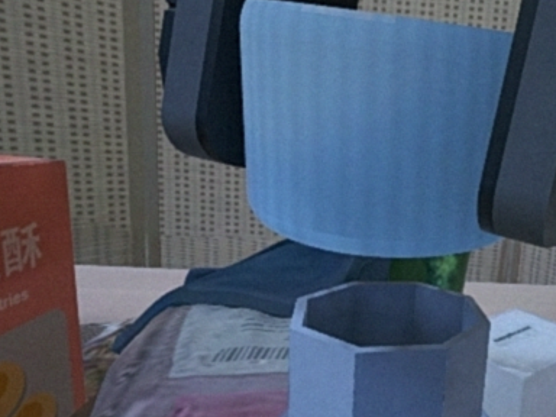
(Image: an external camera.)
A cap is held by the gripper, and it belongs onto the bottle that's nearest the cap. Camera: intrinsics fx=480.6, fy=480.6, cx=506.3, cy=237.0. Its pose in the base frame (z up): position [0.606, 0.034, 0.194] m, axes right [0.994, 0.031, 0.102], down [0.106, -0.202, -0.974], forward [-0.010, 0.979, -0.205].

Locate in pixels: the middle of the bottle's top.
(392, 310)
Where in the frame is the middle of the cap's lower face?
(395, 203)
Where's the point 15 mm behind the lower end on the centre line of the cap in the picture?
(399, 84)
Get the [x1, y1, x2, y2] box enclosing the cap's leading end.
[249, 168, 523, 260]
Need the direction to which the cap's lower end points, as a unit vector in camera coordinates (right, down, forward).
[-0.12, 0.92, 0.38]
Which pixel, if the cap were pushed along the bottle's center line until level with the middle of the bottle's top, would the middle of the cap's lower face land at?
(388, 319)
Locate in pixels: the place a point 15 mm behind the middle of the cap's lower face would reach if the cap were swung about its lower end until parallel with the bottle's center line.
(401, 84)
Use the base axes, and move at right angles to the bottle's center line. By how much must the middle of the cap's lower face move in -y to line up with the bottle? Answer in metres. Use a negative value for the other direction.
-0.0036
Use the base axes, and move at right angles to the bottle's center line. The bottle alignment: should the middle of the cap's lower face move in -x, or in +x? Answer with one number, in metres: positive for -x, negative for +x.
0.0004
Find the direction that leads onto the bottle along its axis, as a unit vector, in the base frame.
[0.00, 0.00, -1.00]
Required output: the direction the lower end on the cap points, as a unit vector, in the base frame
[-0.03, 0.18, -0.98]
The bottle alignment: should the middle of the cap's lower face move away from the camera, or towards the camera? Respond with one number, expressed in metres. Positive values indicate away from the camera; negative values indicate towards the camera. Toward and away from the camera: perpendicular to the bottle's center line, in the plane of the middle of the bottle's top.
0.0036
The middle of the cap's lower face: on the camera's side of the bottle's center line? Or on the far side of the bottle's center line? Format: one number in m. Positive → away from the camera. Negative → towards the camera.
-0.0036
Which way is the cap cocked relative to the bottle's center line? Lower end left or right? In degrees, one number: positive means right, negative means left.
1
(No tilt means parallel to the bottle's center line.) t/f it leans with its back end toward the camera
true
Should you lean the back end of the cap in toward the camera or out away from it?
away
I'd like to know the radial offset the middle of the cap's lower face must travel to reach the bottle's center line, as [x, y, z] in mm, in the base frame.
[-0.4, 3.6, 0.0]
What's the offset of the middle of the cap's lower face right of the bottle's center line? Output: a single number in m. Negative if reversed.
-0.0005
